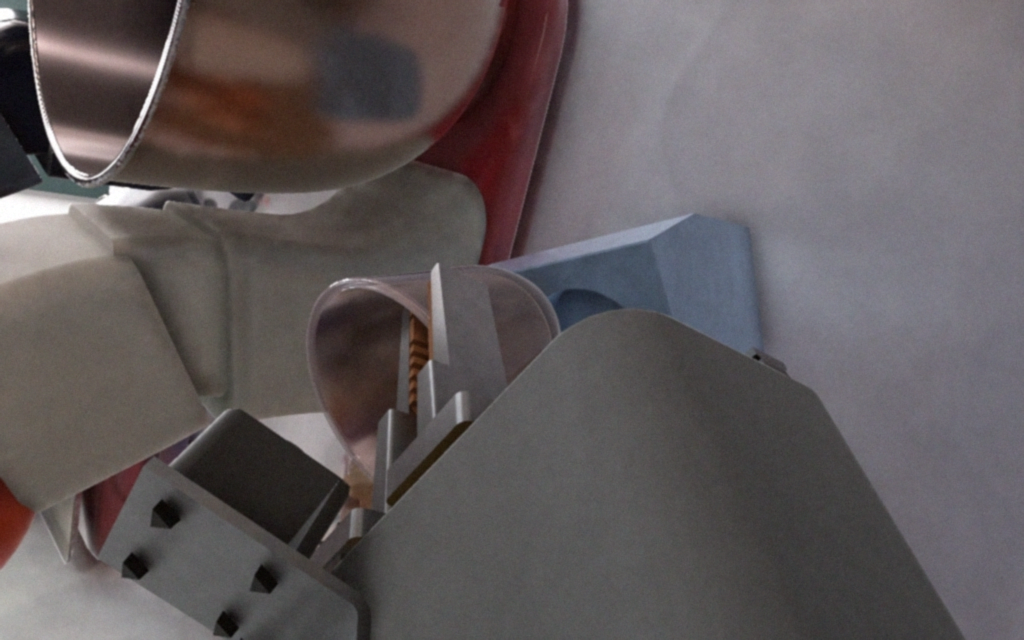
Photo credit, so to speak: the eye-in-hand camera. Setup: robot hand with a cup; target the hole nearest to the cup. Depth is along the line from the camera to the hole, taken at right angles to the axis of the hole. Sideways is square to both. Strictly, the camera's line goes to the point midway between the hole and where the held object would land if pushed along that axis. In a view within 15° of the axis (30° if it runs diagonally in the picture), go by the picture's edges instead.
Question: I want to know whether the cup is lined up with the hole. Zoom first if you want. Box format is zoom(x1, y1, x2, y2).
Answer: zoom(290, 30, 740, 480)
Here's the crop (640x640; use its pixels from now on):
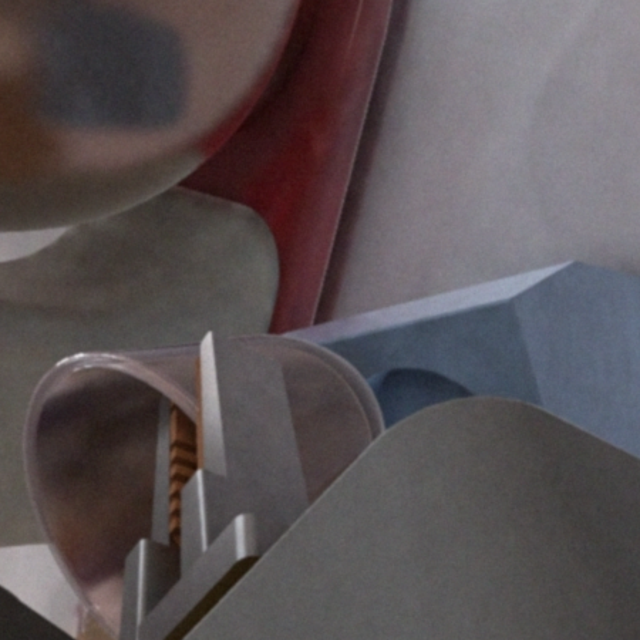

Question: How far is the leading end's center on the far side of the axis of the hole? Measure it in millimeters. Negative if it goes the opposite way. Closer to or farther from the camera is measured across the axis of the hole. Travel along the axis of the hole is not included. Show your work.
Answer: Leading end at (320, 419), hole at (423, 466)
Gap along the axis ≈ 22.2 mm
Pushed straight in, it lands at (369, 390)
Its miss has a component of 1.3 px farther from the camera
Scale that way ≈ 2.89 px/mm
Offset = 1.3 / 2.89 = 0.4 mm
=> 0.4

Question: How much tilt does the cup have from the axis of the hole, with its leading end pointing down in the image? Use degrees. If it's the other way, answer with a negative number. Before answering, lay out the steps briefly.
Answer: Leading end at (320, 419)
50 mm back along its center line: (179, 501)
If it were straight, that would be at (180, 502)
The difference has a component of 2.0 px up in the image
At about 4.75 px/mm, that's 2.0 / 4.75 = 0.4 mm
Its rear end leans asin(0.4 / 50) = 0° that way
=> 0

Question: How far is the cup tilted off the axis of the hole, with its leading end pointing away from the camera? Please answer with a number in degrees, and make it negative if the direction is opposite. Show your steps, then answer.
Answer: If it were straight, the cup would be seen about 43° from end-on
It's seen about 43° from end-on
Its rear end leans 43 - 43 = 0°
=> 0

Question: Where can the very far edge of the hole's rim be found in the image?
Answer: (359, 505)

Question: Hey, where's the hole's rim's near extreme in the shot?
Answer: (498, 420)

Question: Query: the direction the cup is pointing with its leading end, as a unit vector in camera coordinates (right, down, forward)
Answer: [0.60, -0.34, 0.73]

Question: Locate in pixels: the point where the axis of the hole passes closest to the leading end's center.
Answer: (378, 501)
